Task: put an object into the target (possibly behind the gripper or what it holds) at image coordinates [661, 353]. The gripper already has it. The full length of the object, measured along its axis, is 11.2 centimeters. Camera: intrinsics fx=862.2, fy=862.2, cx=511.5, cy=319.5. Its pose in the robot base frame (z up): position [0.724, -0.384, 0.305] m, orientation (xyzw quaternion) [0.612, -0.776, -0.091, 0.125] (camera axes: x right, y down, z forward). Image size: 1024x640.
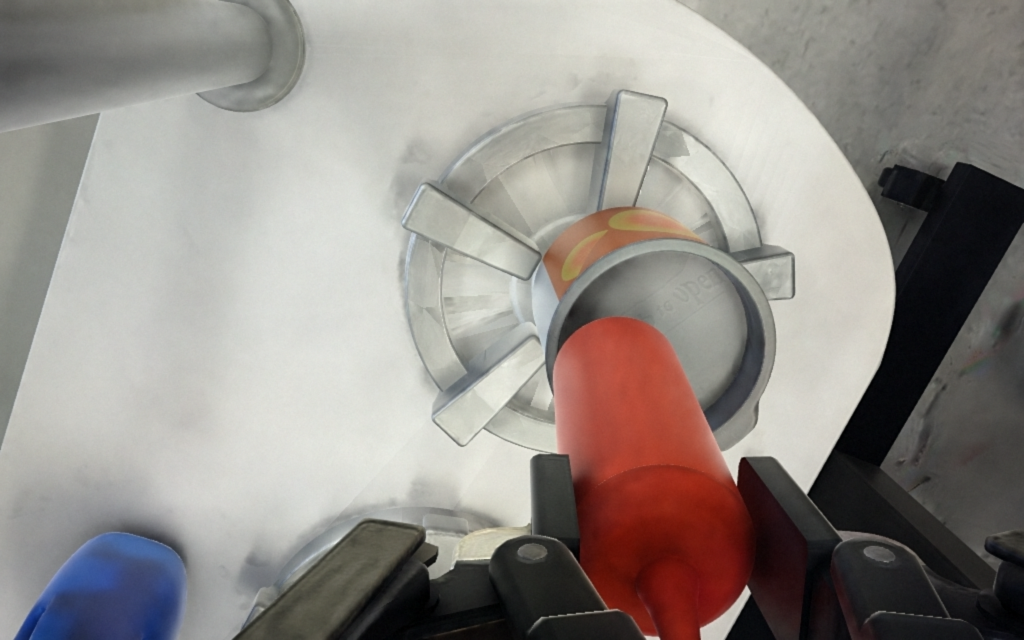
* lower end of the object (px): (615, 374)
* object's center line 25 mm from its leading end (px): (625, 413)
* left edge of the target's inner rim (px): (558, 356)
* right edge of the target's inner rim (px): (763, 350)
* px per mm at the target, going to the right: 3.5
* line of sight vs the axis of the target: 24°
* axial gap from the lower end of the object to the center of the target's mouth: 7.9 mm
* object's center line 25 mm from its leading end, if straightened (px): (635, 410)
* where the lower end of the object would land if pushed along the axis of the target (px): (610, 364)
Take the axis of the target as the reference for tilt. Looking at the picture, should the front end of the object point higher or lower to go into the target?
lower
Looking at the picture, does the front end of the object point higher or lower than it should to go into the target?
higher
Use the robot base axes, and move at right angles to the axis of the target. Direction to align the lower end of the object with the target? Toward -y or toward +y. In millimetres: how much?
14.9 mm -y
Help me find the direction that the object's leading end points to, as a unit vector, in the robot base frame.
[0.01, -0.11, -0.99]
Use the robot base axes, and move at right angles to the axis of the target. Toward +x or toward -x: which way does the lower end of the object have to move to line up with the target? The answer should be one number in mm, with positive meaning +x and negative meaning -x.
-0.5
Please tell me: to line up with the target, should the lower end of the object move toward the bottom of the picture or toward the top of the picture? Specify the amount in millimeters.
2.8 mm up
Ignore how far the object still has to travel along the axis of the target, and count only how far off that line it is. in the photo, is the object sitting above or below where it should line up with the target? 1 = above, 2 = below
2
